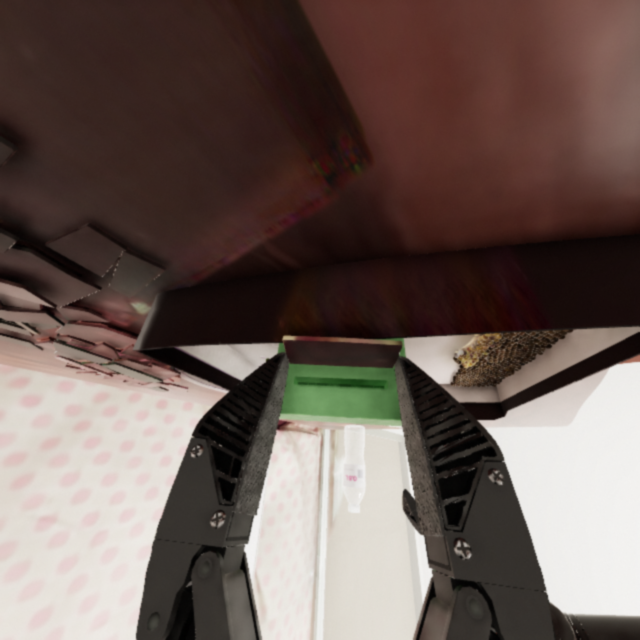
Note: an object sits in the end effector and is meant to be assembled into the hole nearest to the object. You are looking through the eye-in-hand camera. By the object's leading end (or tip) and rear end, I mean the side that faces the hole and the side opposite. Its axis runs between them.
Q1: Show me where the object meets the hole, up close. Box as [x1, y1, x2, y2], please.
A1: [220, 270, 390, 440]
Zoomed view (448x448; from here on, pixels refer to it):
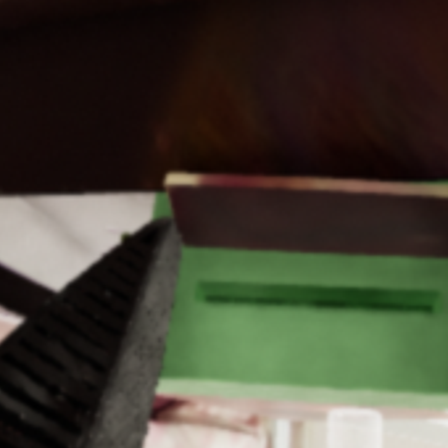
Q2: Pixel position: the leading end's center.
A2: [316, 249]
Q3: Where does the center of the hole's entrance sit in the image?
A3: [316, 296]
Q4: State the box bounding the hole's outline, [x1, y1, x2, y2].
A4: [194, 280, 443, 313]
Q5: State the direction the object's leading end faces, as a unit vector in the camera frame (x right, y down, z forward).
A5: [0.05, 0.65, 0.76]
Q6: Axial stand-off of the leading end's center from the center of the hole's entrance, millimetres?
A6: 28.1 mm
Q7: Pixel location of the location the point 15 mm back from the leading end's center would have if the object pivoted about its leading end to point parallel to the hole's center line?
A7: [315, 223]
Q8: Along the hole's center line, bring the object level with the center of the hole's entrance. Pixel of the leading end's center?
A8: [316, 287]
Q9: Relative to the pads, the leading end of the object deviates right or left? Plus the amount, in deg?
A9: 2° left
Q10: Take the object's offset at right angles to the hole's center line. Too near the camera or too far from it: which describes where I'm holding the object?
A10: Too far from it.
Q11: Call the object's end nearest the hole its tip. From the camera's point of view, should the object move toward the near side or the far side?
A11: Toward the near side.
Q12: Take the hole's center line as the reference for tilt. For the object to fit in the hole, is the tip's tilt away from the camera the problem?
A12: No
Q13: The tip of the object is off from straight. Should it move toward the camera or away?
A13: away
